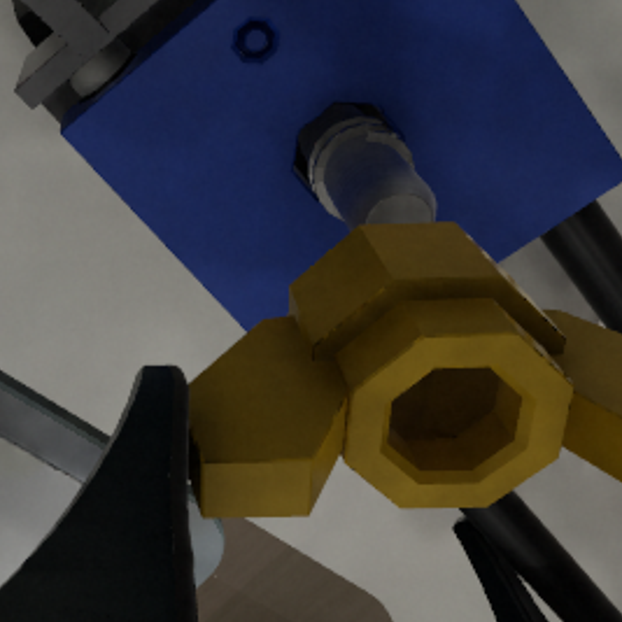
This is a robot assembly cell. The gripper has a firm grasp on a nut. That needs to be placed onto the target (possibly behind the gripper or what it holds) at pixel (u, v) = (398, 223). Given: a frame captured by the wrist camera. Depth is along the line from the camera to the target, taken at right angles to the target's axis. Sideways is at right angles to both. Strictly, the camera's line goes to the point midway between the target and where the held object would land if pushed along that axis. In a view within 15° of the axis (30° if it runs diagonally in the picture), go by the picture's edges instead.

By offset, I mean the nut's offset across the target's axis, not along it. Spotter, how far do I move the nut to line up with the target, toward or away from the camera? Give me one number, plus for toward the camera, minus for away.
+1 mm

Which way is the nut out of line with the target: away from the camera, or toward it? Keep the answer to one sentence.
It is out of line away from the camera.

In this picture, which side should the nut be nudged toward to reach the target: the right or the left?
It should be nudged toward the right.

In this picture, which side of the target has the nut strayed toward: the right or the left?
It has strayed toward the left.
